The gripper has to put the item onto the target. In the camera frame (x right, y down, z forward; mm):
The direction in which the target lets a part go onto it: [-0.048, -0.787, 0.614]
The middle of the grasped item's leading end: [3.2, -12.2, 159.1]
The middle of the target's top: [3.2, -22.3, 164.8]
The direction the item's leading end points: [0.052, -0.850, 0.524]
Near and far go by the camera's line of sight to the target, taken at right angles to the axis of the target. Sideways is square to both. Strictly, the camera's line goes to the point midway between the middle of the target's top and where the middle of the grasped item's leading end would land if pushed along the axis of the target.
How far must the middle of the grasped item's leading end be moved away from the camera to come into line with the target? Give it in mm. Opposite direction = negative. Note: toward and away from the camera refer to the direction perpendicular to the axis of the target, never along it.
-2
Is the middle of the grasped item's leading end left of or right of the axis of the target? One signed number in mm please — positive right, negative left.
-1
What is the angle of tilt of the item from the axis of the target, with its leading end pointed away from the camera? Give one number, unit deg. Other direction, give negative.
-5.9
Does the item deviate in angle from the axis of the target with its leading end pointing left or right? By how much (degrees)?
6.2° right
